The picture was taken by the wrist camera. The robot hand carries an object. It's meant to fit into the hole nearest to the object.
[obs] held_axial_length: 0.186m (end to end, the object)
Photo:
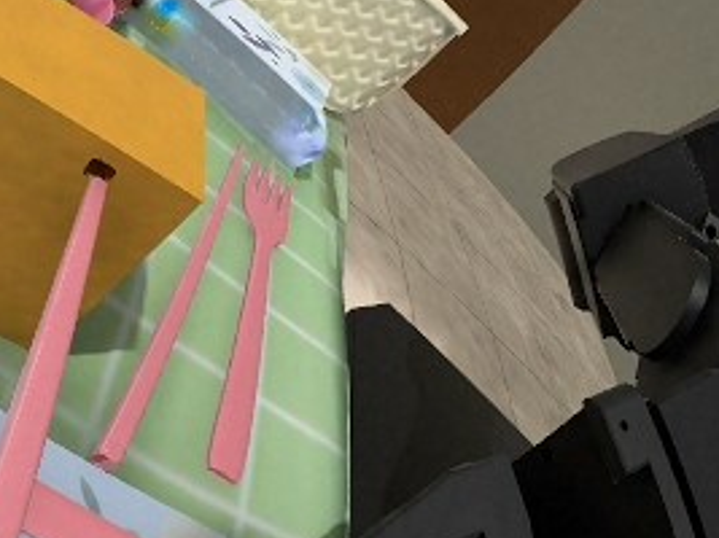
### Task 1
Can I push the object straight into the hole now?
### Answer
No. Move the object 2.6 mm nearer to the camera. Then guide it straight in.
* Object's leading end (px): [97, 184]
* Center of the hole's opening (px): [99, 171]
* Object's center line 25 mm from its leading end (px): [69, 282]
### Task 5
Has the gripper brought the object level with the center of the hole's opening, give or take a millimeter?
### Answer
Yes
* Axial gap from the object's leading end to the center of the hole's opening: 0.3 mm
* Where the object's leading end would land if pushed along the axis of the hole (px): [97, 183]
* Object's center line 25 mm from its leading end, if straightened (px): [72, 283]
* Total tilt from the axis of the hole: 1.4°
